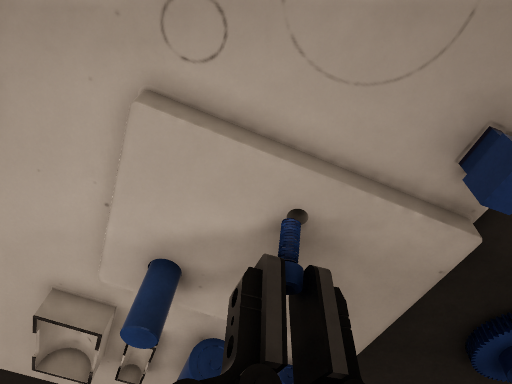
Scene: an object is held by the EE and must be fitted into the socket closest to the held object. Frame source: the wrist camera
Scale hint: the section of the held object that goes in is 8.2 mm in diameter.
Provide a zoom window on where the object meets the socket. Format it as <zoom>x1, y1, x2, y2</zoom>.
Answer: <zoom>230, 180, 330, 280</zoom>
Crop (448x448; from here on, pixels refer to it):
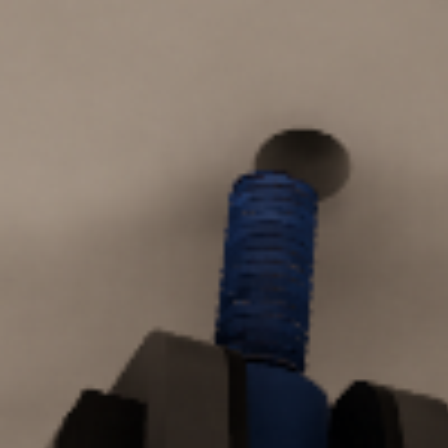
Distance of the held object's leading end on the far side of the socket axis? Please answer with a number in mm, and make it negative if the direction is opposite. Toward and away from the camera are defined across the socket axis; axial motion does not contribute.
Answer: 0.3
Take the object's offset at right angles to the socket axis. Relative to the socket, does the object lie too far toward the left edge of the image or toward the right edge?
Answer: It lies too far toward the left edge.
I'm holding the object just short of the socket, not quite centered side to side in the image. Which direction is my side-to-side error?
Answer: Leftward.
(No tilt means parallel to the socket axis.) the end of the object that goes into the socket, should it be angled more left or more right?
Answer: left
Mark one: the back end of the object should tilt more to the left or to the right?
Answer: right
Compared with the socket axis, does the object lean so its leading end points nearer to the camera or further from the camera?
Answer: nearer
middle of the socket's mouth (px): (302, 167)
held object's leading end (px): (274, 191)
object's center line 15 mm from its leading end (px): (261, 336)
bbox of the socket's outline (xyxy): [254, 130, 350, 204]
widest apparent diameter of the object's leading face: 88 px
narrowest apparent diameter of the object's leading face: 47 px
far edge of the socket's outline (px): (302, 204)
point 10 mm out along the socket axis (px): (304, 239)
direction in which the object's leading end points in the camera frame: [0.14, -0.79, 0.60]
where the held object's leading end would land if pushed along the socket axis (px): (274, 170)
